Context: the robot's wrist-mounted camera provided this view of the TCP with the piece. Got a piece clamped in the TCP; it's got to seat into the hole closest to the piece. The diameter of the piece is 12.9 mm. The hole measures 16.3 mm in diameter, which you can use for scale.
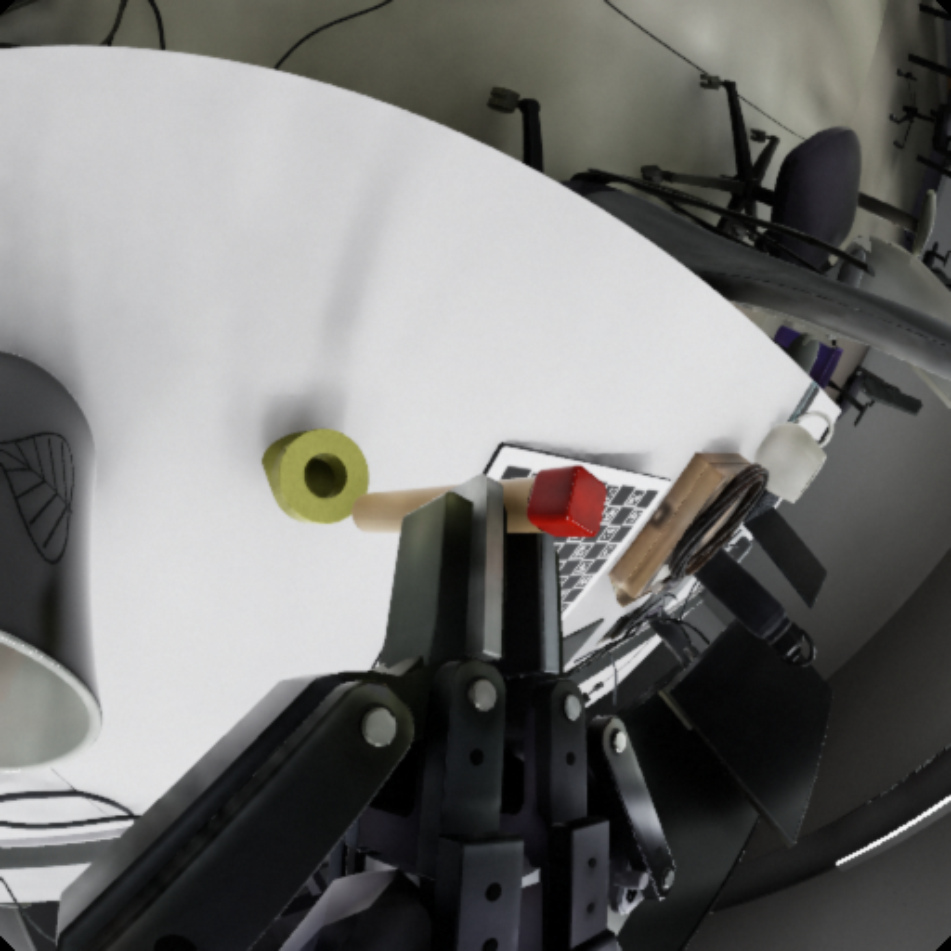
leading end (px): [369, 512]
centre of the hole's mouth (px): [325, 475]
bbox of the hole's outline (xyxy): [304, 453, 347, 498]
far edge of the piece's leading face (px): [386, 508]
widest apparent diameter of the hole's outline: 46 px
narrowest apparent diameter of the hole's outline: 43 px
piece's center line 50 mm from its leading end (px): [467, 508]
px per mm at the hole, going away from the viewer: 2.6
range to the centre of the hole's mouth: 16.5 cm
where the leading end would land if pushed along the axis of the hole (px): [349, 514]
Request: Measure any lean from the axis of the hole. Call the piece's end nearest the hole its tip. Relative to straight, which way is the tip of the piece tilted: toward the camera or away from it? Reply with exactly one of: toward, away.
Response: toward
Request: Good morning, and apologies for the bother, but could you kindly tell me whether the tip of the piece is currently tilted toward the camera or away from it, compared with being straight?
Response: Toward
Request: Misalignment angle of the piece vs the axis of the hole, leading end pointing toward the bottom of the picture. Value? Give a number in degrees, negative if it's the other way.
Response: -2
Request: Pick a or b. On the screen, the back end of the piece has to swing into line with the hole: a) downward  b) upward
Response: b
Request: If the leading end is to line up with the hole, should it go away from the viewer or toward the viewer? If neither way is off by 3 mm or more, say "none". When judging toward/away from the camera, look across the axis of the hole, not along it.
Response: toward
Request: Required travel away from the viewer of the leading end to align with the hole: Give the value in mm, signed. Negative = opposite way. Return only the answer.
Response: -5.9
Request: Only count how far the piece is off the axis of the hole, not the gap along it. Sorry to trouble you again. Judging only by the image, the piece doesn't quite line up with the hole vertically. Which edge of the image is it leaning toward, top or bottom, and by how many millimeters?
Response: Bottom, 15.5 mm
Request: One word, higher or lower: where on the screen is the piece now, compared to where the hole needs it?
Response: lower
